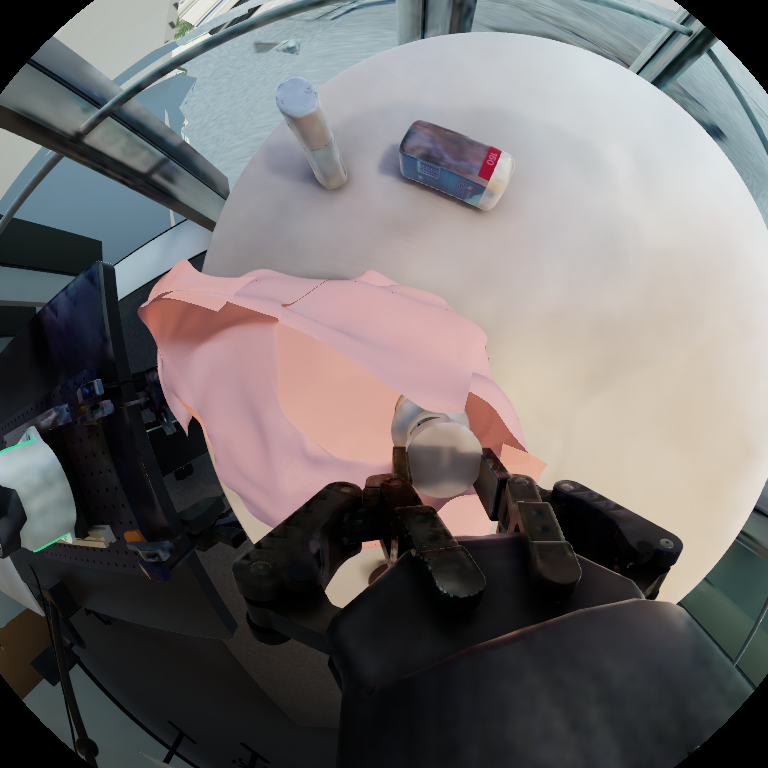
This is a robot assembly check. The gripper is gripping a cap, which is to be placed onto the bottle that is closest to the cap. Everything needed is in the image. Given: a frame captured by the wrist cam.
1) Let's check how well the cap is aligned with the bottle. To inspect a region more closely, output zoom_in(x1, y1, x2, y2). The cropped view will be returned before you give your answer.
zoom_in(370, 380, 490, 500)
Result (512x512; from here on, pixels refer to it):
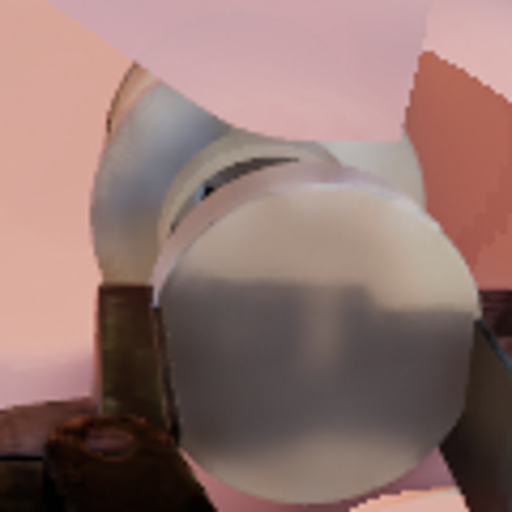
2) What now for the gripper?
It's lined up and straight, so slide it straight on.
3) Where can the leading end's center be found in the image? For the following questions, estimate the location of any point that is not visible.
(304,318)
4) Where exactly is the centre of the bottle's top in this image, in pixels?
(270,259)
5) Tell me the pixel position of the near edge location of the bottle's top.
(237,161)
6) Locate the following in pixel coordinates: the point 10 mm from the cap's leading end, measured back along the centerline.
(315,345)
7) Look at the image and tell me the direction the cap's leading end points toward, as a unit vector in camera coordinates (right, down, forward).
[0.05, -0.11, 0.99]
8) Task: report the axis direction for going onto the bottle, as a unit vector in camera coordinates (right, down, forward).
[0.06, -0.10, 0.99]
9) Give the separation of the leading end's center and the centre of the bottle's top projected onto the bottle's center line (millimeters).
34 mm
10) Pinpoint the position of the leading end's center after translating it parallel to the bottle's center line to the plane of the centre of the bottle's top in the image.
(279,244)
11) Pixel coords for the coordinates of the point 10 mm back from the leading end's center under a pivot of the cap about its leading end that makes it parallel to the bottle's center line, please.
(313,344)
